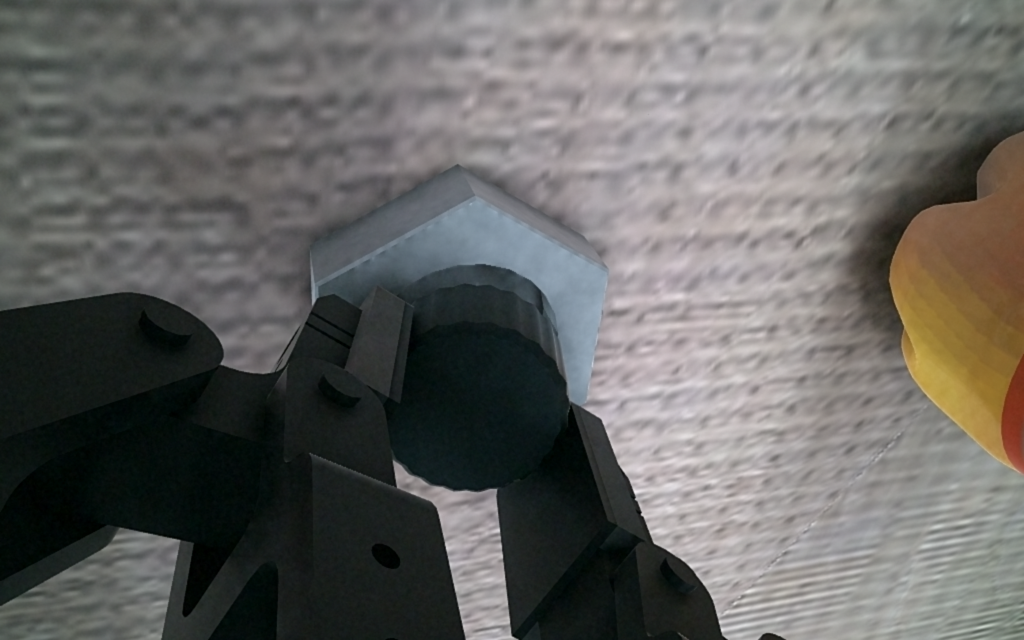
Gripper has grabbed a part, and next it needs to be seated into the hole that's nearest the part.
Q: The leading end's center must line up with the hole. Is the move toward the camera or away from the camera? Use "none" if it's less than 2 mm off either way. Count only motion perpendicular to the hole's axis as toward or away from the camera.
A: none
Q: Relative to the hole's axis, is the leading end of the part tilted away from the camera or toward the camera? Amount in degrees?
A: 11° away
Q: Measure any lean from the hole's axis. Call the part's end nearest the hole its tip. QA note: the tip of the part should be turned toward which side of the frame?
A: Left
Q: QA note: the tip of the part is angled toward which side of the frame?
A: Right
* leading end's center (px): (471, 368)
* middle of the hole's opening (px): (464, 350)
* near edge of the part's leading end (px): (443, 286)
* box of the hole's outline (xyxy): [366, 264, 558, 427]
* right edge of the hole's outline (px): (555, 315)
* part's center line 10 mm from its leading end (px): (471, 398)
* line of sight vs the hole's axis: 36°
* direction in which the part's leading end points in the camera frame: [-0.04, -0.42, 0.91]
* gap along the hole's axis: 6.3 mm
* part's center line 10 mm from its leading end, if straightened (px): (485, 404)
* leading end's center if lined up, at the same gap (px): (472, 371)
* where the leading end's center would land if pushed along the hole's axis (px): (464, 348)
